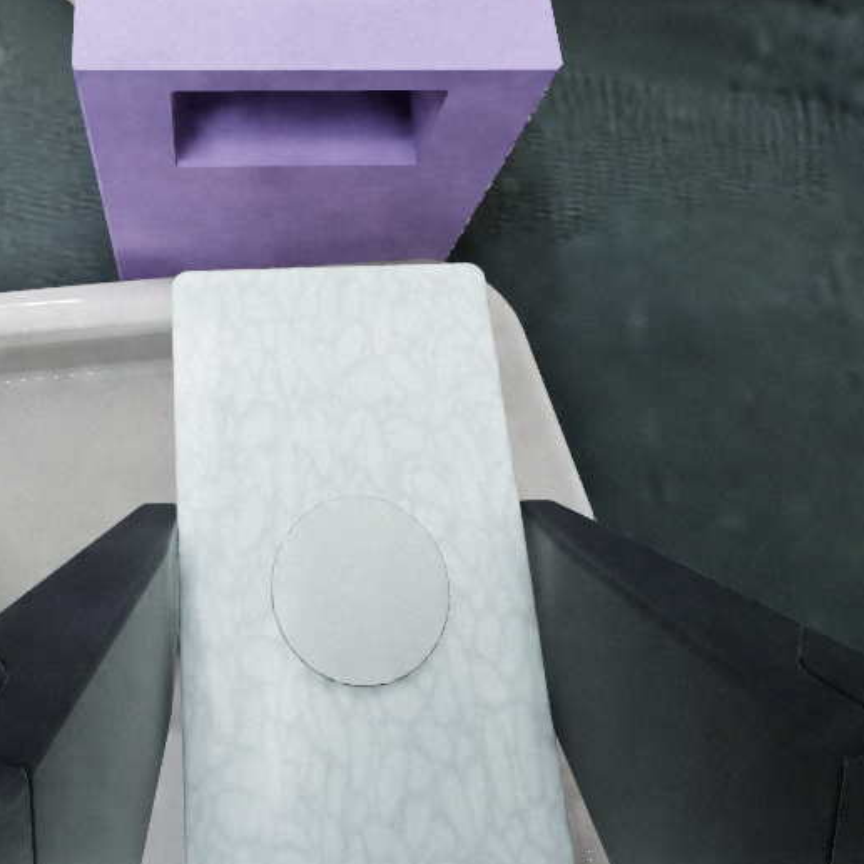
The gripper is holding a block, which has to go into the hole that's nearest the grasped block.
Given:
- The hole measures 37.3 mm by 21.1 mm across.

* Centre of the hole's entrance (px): [303, 130]
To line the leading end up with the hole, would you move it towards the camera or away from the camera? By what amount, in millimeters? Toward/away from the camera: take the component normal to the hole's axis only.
Away, 6 mm
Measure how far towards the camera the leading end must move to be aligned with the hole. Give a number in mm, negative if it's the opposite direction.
-6
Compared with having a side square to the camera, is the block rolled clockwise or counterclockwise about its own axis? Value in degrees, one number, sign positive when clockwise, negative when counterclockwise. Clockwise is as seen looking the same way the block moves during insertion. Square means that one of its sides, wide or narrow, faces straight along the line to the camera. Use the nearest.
9
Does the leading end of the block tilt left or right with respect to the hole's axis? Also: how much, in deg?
Left, 1 deg
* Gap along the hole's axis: 27 mm
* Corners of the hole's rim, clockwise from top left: [170, 91], [449, 90], [417, 164], [175, 166]
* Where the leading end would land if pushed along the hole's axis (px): [306, 107]
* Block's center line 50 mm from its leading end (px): [356, 744]
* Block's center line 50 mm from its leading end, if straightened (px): [348, 745]
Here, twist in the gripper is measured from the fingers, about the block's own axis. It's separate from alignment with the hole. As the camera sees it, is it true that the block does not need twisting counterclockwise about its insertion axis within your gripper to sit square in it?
No
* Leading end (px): [318, 294]
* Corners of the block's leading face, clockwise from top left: [172, 268], [483, 260], [440, 317], [174, 324]
